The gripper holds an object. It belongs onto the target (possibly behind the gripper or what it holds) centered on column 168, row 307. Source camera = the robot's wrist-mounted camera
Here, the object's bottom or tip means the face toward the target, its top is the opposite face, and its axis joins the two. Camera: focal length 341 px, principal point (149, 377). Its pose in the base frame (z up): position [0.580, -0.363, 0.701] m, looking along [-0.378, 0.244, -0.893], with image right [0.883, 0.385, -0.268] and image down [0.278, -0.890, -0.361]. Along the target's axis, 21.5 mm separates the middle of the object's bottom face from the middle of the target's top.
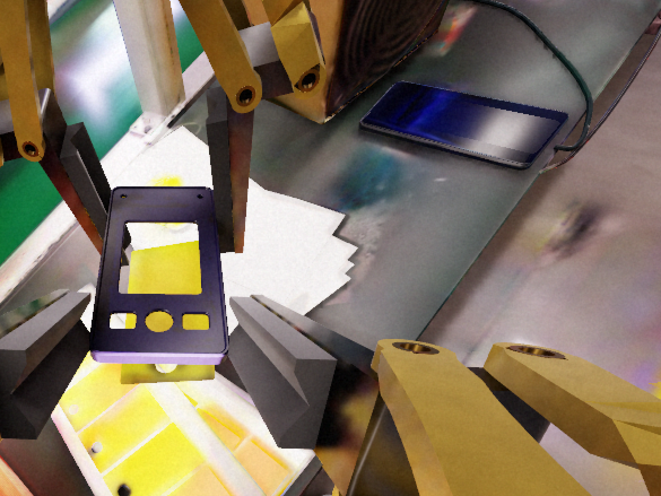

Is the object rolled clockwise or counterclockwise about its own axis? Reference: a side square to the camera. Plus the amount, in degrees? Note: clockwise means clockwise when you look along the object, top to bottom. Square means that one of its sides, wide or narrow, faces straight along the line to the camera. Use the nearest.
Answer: 0°
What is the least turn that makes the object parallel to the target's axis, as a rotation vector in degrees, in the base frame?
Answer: [13, -11, 0]
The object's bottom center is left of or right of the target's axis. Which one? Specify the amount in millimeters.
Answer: 3.3 mm right
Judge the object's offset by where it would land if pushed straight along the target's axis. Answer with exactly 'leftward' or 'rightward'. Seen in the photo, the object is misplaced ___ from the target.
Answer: rightward
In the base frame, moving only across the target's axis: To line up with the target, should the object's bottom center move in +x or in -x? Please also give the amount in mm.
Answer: 1.8 mm +x
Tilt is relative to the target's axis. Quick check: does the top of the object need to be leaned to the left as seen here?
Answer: Yes.
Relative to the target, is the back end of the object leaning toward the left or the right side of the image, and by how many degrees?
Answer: Toward the right side, 16 degrees
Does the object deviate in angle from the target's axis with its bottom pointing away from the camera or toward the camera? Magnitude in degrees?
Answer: 3° toward
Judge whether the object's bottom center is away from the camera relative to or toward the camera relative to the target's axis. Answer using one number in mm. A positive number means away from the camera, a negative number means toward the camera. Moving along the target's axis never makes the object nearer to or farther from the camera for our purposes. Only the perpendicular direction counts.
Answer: 6.8
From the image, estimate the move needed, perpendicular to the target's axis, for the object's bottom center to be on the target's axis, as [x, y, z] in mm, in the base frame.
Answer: [1.8, -7.3, 0.0]
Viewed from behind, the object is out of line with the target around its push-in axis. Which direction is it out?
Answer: Counterclockwise
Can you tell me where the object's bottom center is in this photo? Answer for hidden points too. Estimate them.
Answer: (160, 267)
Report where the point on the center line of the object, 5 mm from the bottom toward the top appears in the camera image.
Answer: (160, 258)
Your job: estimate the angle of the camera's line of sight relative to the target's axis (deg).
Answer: 35
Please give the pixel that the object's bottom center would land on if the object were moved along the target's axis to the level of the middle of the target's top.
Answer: (170, 294)
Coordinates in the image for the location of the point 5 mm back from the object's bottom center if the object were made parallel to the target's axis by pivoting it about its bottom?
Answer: (157, 259)
